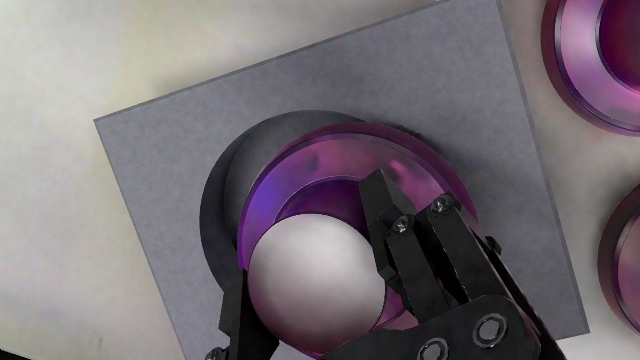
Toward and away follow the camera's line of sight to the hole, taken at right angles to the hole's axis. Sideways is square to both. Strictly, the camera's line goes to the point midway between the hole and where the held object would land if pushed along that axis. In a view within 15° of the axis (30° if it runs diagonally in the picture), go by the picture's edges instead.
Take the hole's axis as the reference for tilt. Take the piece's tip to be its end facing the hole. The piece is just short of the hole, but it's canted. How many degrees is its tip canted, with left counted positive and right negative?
-9°
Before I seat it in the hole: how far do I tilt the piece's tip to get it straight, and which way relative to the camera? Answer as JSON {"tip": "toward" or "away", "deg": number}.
{"tip": "toward", "deg": 3}
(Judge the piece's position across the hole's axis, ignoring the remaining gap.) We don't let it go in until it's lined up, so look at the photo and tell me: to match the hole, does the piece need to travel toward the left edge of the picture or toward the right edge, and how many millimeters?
Toward the left edge, 14 mm
